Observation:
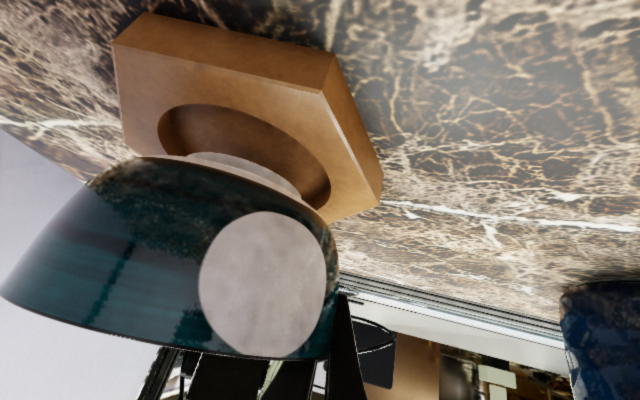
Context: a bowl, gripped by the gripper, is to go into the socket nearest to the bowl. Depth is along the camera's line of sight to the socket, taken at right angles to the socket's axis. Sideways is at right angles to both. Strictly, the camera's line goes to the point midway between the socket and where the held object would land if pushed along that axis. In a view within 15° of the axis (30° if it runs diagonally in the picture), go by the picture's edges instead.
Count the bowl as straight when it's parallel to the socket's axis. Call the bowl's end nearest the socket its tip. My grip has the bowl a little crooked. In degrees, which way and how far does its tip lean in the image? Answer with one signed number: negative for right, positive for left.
3°
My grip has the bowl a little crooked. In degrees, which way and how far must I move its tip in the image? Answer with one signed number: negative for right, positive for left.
-3°
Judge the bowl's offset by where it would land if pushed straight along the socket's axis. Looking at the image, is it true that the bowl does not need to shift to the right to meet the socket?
Yes
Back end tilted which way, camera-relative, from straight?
Away from the camera.
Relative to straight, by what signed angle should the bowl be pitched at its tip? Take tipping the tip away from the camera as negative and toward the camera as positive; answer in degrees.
-5°
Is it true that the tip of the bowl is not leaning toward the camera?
No
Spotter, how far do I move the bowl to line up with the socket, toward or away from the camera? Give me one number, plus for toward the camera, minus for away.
+4.8 mm
